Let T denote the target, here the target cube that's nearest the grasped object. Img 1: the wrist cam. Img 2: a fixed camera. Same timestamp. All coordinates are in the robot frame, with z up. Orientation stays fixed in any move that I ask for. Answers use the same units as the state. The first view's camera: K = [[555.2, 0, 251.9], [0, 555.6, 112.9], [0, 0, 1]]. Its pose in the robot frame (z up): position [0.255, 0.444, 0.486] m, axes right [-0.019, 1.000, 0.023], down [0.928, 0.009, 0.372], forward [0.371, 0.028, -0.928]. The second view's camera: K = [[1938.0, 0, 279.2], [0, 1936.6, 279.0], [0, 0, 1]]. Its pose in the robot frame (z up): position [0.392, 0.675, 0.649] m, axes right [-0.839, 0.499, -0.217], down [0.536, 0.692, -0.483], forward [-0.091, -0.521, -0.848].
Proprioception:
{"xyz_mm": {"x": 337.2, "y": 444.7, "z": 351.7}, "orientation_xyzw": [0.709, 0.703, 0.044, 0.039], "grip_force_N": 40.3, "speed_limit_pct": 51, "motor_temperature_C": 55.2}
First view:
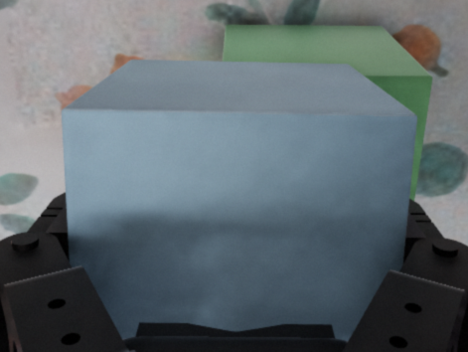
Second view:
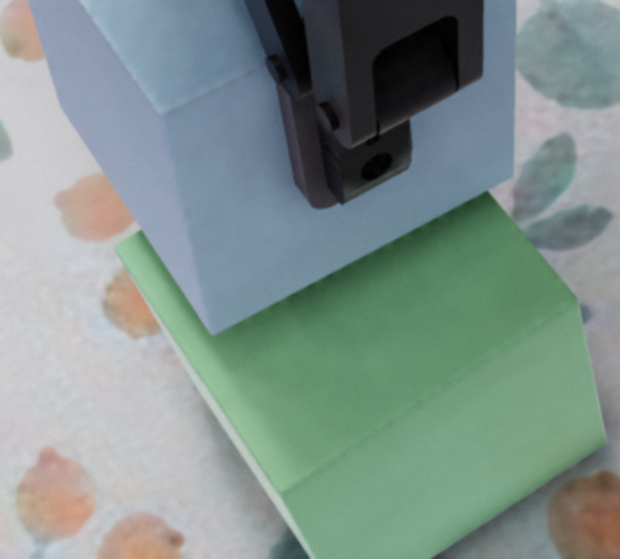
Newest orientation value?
[0.709, 0.703, 0.044, 0.039]
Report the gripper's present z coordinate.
351.7
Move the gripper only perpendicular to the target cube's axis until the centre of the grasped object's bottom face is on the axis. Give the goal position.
{"x": 343.0, "y": 473.6, "z": 351.7}
